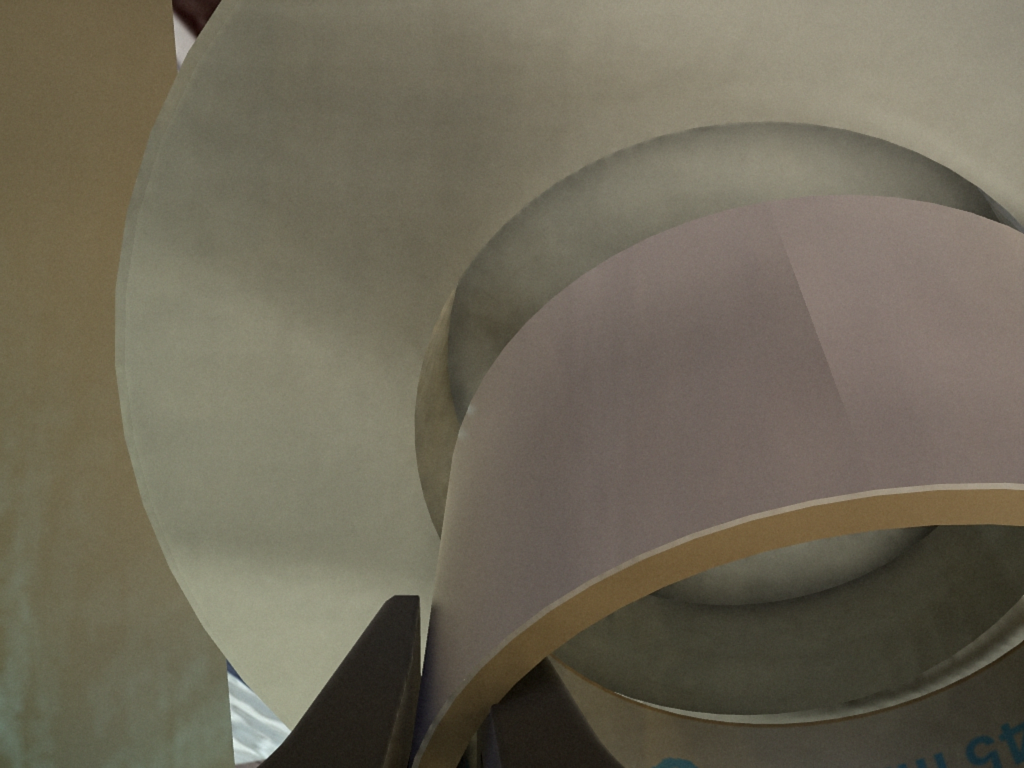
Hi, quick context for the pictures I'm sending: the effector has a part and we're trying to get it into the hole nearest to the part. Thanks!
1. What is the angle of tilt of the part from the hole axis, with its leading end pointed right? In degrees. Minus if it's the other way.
-2
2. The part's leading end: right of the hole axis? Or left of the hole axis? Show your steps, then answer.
Leading end at (793, 515), hole at (741, 456)
Gap along the axis ≈ 9.9 mm
Pushed straight in, it lands at (784, 474)
Its miss has a component of 38.7 px right
Scale that way ≈ 7.99 px/mm
Offset = 38.7 / 7.99 = 4.8 mm
Answer: Right
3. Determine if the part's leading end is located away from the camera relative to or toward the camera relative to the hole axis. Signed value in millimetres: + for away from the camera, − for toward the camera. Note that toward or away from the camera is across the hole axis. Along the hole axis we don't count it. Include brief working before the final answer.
Leading end at (793, 515), hole at (741, 456)
Gap along the axis ≈ 9.9 mm
Pushed straight in, it lands at (784, 474)
Its miss has a component of 25.6 px away from the camera
Scale that way ≈ 6.84 px/mm
Offset = 25.6 / 6.84 = 3.7 mm
Answer: 3.7
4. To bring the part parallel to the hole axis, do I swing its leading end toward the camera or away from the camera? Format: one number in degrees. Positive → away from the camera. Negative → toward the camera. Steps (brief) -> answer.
Leading end at (793, 515)
30 mm back along its center line: (847, 719)
If it were straight, that would be at (831, 683)
The difference has a component of 40.8 px away from the camera
At about 8.21 px/mm, that's 40.8 / 8.21 = 5.0 mm
Its back end leans asin(5.0 / 30) = 10° that way, so its leading end points toward the camera
Answer: 10
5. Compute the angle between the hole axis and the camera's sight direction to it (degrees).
29°
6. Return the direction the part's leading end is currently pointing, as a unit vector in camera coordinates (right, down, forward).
[0.04, -0.56, 0.83]
